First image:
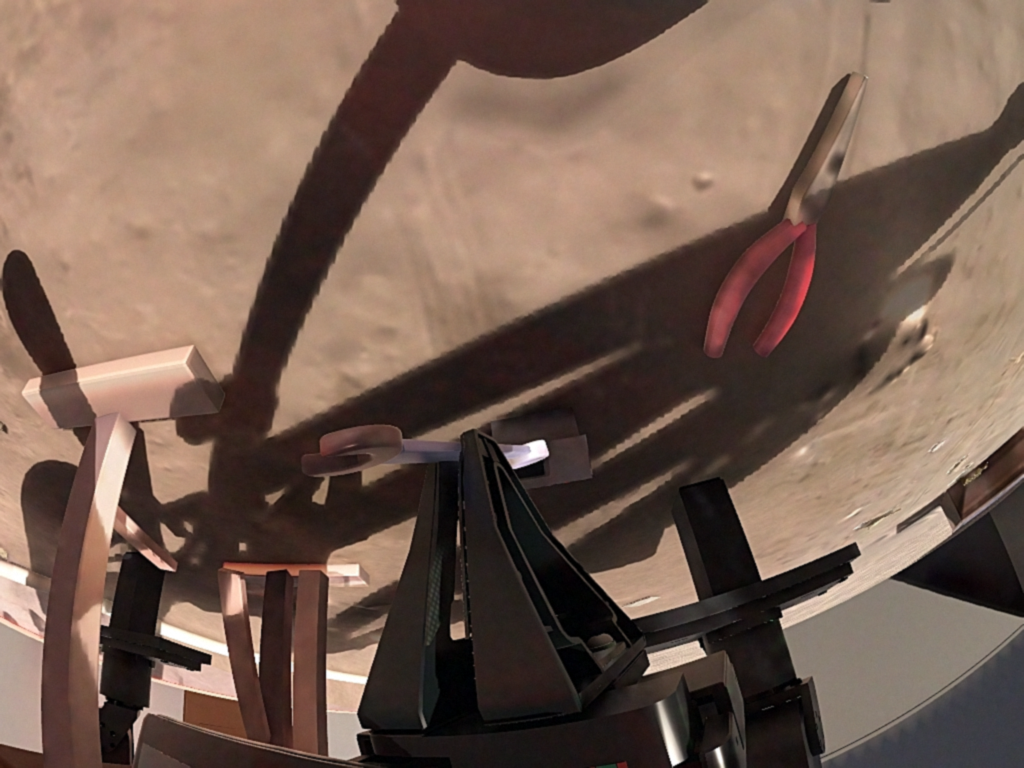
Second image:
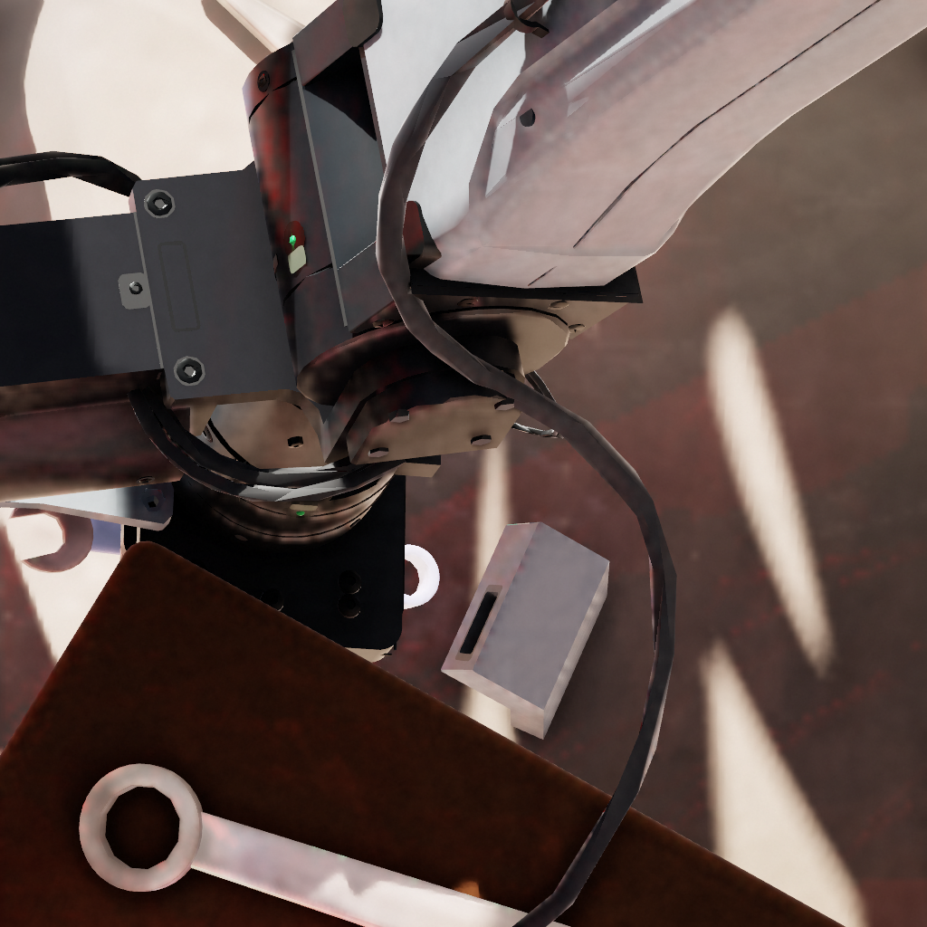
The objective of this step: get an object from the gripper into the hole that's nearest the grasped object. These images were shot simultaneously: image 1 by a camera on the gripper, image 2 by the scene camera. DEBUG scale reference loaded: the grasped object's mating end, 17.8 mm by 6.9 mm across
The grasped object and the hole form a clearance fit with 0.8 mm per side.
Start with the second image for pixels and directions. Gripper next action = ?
Swing the object's tail end 20 deg up in the image and 5 deg farther from the camera, pivoting on its leading end. Roll it 11 deg clockwise, as seen from its tail end. Move the object 4.3 mm down in the image and 6.3 mm closer to the camera. Then slide it straight in.
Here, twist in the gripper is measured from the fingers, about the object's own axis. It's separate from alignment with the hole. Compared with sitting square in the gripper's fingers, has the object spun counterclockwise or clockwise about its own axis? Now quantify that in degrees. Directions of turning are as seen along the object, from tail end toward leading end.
1 deg clockwise
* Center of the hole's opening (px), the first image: (524, 469)
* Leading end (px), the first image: (534, 454)
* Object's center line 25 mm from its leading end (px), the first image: (512, 455)
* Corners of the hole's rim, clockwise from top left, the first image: (503, 463), (543, 456), (546, 474), (505, 481)
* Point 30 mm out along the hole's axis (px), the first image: (523, 467)
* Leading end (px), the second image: (434, 580)
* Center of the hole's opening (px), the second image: (478, 622)
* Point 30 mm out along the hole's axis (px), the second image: (390, 573)
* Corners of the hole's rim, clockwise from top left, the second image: (486, 591), (499, 591), (471, 653), (458, 653)
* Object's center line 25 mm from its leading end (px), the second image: (353, 569)
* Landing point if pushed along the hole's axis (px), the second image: (478, 604)
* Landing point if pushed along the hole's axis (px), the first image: (534, 456)
